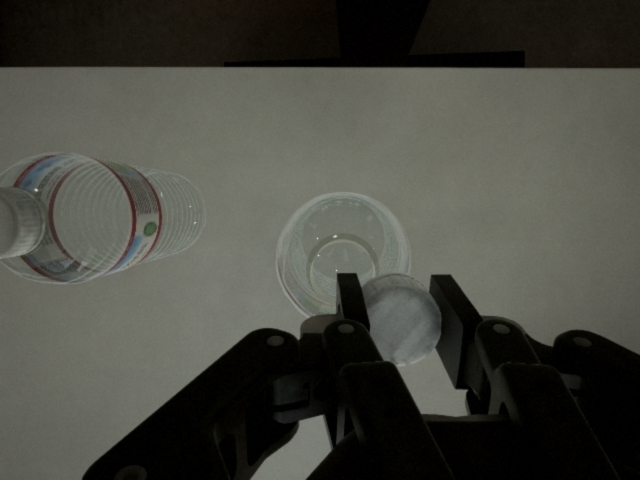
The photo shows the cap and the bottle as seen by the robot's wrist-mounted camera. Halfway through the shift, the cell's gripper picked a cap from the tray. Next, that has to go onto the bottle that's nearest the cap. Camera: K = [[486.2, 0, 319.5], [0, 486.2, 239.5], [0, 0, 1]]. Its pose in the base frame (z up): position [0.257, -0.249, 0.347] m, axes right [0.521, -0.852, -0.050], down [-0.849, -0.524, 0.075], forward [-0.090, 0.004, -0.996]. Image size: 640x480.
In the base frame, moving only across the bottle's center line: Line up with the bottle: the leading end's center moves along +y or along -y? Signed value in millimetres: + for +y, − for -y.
21
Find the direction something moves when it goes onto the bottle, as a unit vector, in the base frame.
[0.00, 0.00, -1.00]
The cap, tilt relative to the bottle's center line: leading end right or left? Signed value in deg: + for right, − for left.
-4
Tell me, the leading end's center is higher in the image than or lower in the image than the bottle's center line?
lower
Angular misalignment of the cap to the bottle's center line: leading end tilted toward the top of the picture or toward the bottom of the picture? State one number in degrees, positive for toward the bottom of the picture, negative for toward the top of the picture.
-8
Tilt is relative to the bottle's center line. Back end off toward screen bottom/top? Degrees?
Toward screen bottom, 8°
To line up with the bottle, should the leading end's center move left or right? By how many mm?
left, 17 mm
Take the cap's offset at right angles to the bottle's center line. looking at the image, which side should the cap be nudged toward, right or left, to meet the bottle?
left
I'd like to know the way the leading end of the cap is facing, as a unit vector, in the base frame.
[0.07, 0.13, -0.99]
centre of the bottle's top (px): (342, 269)
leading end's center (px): (392, 311)
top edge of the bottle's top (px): (342, 232)
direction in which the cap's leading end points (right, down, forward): [-0.03, -0.21, 0.98]
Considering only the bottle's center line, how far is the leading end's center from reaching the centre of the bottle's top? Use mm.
Can't tell exactly when looking along the axis: about 12 to 33 mm. A look from the side would help.
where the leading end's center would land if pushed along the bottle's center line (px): (386, 297)
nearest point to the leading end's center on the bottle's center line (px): (342, 280)
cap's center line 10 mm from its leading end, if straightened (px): (395, 318)
